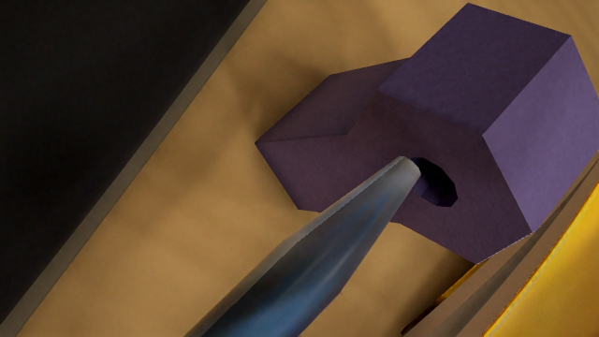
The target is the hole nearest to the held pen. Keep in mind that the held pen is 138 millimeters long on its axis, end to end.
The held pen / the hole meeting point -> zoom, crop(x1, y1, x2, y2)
crop(190, 47, 480, 337)
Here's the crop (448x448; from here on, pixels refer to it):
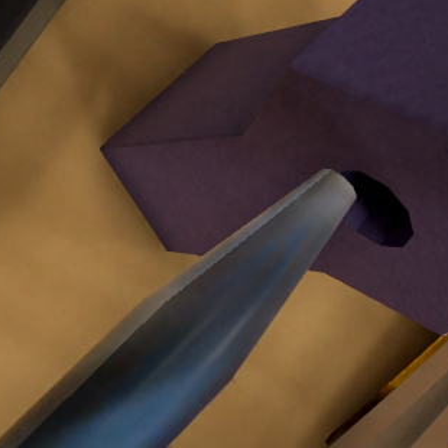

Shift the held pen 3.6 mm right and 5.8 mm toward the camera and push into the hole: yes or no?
No. That move goes the wrong way. Swing the held pen's rear end 8° toward the camera, pivoting on its leading end. Move the held pen 3.6 mm right and 5.8 mm away from the camera. Then push it straight in.
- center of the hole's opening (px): (370, 209)
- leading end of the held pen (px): (338, 184)
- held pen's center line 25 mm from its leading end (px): (142, 393)
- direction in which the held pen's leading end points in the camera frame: [0.67, -0.67, 0.32]
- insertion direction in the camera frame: [0.65, -0.62, 0.44]
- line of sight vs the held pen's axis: 65°
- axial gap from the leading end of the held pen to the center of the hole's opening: 4.0 mm
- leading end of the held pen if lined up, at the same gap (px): (345, 237)
